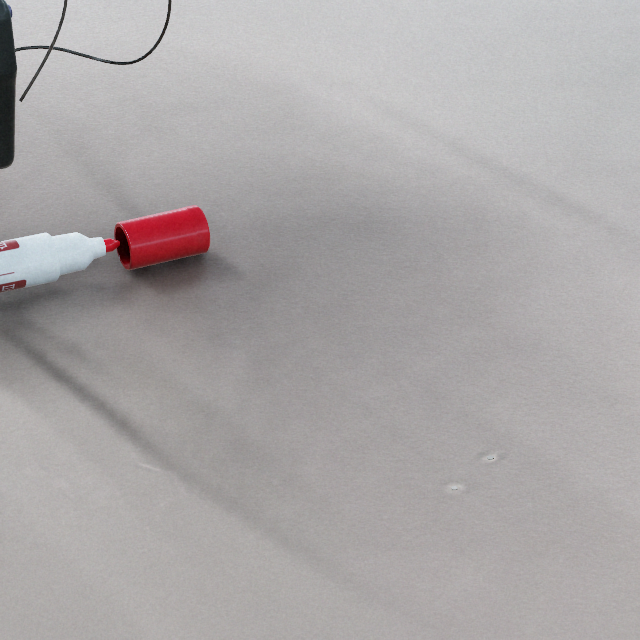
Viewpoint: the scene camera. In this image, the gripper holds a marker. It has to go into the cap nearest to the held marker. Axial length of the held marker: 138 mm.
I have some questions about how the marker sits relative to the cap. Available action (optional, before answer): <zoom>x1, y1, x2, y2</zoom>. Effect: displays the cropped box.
<zoom>30, 170, 160, 300</zoom>
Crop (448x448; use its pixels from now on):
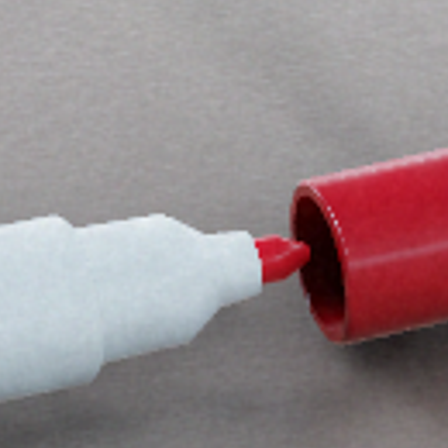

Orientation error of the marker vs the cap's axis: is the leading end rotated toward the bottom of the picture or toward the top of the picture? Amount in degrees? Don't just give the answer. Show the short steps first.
Leading end at (307, 252)
20 mm back along its center line: (114, 290)
If it were straight, that would be at (114, 295)
The difference has a component of 4.6 px toward the top of the picture
At about 10.31 px/mm, that's 4.6 / 10.31 = 0.4 mm
Its tail end leans asin(0.4 / 20) = 1° that way, so its leading end points toward the bottom of the picture
Final answer: 1° down

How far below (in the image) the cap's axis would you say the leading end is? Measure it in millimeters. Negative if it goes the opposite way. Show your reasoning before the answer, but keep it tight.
Leading end at (307, 252), cap at (319, 263)
Gap along the axis ≈ 1.4 mm
Pushed straight in, it lands at (320, 249)
Its miss has a component of 14.1 px toward the top of the picture
Scale that way ≈ 10.19 px/mm
Offset = 14.1 / 10.19 = 1.4 mm
Final answer: -1.4

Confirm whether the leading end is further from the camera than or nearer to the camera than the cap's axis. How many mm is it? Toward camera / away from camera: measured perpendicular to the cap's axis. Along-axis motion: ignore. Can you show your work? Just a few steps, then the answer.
Leading end at (307, 252), cap at (319, 263)
Gap along the axis ≈ 1.4 mm
Pushed straight in, it lands at (320, 249)
Its miss has a component of 4.3 px nearer to the camera
Scale that way ≈ 2.98 px/mm
Offset = 4.3 / 2.98 = 1.4 mm
Final answer: 1.4 mm nearer

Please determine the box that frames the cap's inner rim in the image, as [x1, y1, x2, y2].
[294, 195, 345, 332]

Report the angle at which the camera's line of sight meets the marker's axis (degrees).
72

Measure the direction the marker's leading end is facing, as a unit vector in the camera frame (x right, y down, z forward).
[0.90, -0.20, 0.38]
